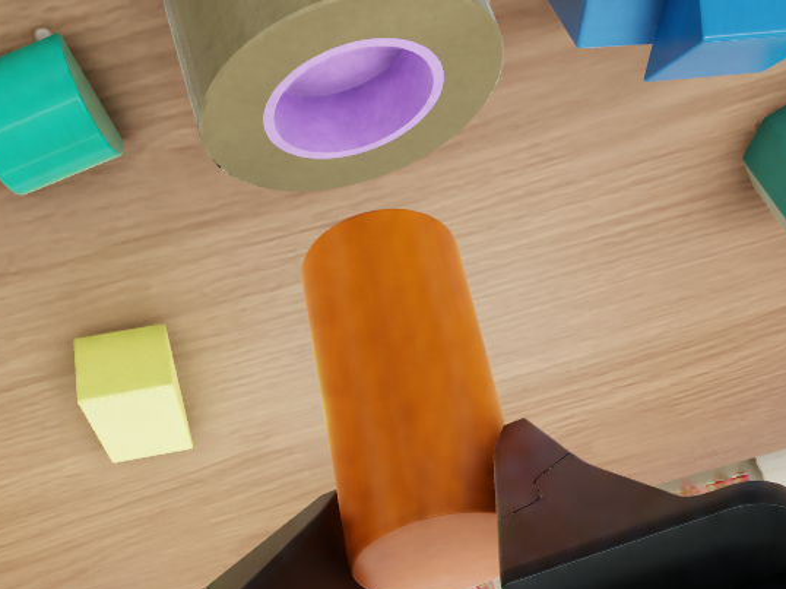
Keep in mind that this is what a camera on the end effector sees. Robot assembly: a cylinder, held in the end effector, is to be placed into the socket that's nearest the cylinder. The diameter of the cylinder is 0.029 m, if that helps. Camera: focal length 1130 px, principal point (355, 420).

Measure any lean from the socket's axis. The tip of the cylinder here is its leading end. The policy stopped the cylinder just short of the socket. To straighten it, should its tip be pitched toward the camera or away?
Its tip should be pitched toward the camera.
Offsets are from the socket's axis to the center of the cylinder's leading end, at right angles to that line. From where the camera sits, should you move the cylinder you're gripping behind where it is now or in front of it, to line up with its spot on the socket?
Behind
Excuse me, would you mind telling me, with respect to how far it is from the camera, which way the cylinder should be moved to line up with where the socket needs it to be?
Farther from the camera
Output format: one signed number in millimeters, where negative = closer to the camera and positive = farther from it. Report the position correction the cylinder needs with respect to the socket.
10.7
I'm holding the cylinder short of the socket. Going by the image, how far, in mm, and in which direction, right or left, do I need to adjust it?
4.9 mm, right
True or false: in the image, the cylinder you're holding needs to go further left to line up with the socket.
False
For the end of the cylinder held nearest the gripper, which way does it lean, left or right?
left
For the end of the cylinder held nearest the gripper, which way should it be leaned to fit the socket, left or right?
right
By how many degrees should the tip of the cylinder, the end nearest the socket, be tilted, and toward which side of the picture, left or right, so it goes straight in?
4.1° to the left
